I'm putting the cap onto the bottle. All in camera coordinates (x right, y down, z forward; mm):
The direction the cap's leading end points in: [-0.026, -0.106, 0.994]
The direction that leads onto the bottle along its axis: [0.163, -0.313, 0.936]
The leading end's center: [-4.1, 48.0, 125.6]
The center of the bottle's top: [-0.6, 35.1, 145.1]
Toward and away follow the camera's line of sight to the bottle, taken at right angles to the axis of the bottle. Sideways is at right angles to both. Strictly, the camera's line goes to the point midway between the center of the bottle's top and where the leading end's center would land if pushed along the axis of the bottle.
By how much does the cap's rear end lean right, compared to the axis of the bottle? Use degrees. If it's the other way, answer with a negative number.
7

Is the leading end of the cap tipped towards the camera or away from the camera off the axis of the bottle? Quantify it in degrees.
15° away

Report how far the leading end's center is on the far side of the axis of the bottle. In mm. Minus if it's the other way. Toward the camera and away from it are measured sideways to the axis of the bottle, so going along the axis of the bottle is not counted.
5.8

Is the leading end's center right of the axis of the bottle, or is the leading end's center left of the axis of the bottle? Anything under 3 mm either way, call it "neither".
neither
